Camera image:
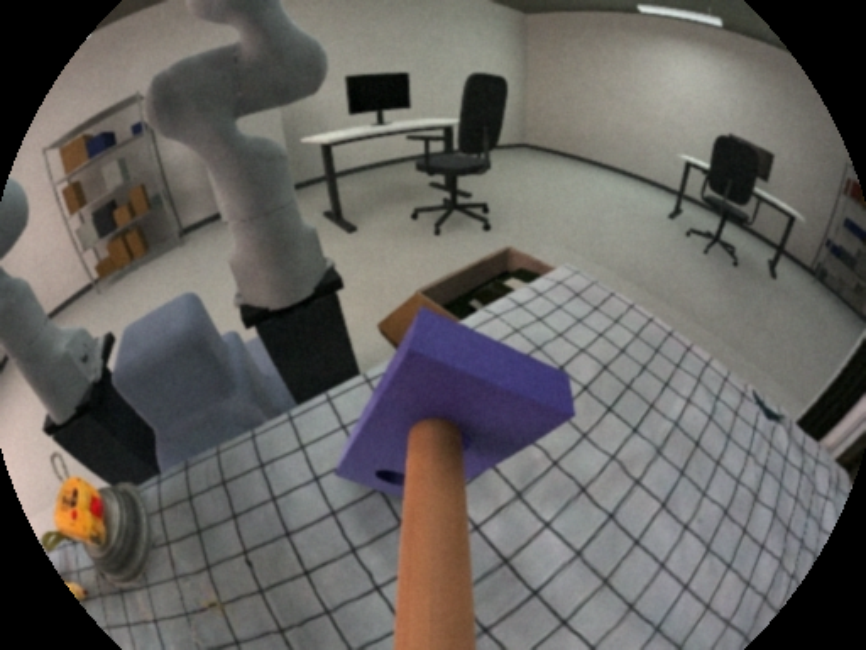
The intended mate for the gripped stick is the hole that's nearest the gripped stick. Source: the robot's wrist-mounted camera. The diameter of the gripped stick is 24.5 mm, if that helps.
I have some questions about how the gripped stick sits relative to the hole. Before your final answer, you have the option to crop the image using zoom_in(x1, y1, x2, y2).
zoom_in(310, 370, 580, 640)
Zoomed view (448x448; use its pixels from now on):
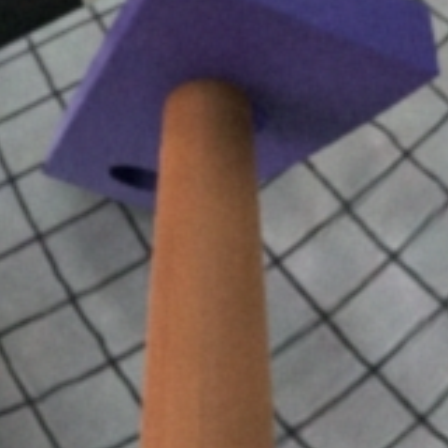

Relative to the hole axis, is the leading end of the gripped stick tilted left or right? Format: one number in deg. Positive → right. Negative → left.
-8

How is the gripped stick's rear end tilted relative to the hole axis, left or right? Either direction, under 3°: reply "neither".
Right

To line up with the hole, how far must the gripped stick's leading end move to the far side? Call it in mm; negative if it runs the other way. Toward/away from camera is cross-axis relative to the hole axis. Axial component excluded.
+11

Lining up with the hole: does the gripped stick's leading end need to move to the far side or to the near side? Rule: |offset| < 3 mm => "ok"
Far side

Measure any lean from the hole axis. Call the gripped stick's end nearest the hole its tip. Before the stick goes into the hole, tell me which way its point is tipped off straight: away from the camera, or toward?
Away

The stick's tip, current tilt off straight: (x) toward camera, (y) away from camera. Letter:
y
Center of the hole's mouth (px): (220, 116)
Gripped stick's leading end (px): (208, 107)
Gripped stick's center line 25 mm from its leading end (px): (208, 181)
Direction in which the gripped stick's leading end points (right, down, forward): [0.01, -0.48, 0.88]
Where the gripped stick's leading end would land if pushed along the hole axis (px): (209, 97)
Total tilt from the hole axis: 15°
